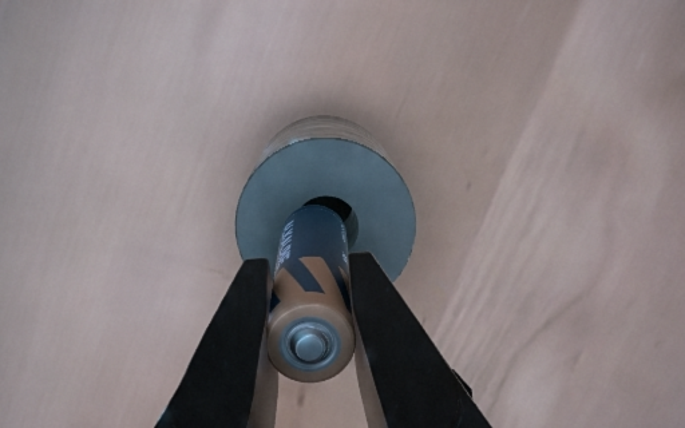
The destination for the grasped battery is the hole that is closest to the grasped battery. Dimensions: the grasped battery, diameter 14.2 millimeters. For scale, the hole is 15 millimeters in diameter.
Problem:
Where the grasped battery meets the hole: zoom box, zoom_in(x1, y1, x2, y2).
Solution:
zoom_in(180, 150, 420, 390)
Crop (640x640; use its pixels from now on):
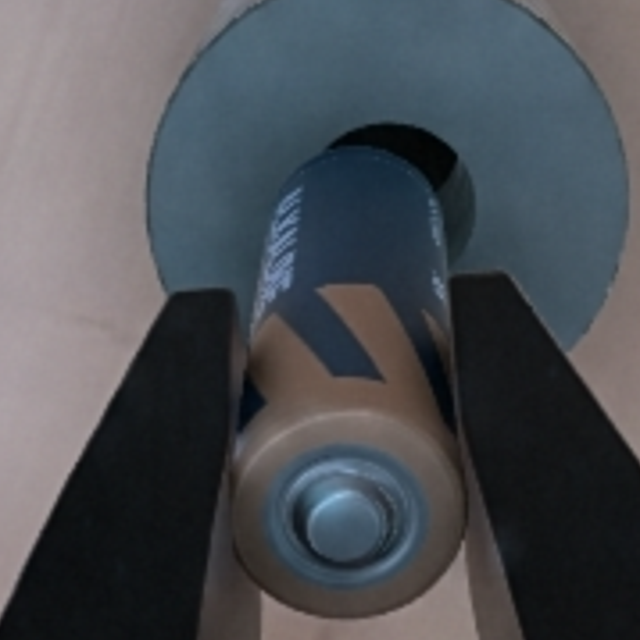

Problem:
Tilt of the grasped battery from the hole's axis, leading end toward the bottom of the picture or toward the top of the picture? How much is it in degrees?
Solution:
5° up

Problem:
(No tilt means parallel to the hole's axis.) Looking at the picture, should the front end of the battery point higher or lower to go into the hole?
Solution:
lower

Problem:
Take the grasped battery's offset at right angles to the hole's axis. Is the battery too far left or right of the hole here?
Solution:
left
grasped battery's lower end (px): x=356, y=225
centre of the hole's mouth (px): x=388, y=208
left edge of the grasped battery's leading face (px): x=269, y=225
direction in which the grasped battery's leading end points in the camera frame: [-0.03, -0.32, 0.95]

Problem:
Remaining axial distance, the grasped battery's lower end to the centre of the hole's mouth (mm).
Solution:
Can't tell exactly from nearly end-on: probably 0 to 15 mm. A look from the side would help.
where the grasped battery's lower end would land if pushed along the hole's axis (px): x=356, y=207
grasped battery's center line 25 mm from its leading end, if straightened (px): x=354, y=318
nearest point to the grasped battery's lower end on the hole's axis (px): x=389, y=226
